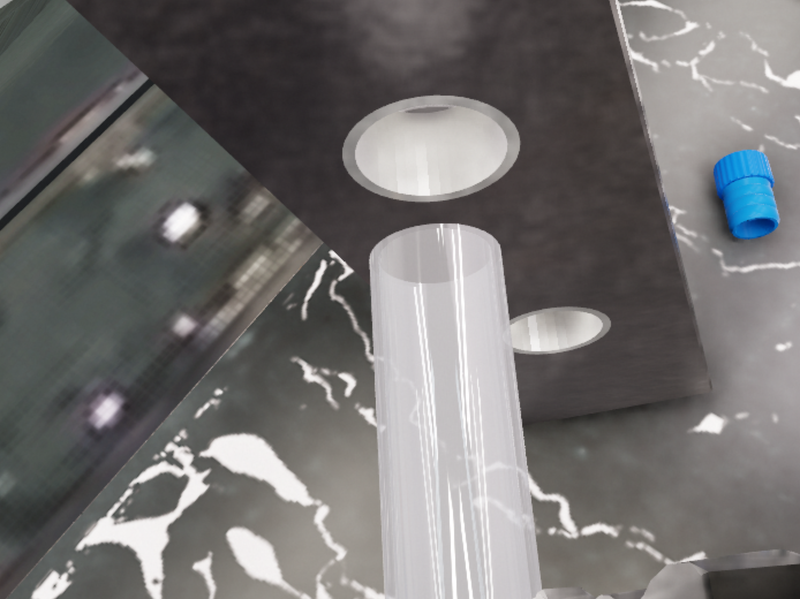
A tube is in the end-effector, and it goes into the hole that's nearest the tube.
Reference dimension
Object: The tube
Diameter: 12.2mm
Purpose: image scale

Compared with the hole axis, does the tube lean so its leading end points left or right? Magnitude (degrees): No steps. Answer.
Right, 0.1°
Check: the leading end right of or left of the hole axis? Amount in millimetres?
Left, 1 mm
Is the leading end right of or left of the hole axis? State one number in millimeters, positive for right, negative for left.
-1
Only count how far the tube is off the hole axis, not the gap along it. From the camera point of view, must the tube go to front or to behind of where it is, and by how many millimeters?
To behind, 5 mm
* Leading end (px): (435, 257)
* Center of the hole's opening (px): (431, 153)
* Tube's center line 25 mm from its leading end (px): (458, 532)
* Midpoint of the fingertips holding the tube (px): (461, 564)
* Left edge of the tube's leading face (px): (369, 263)
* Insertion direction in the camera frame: [-0.07, -0.89, 0.44]
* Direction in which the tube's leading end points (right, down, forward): [-0.07, -0.89, 0.45]
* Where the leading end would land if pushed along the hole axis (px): (424, 123)
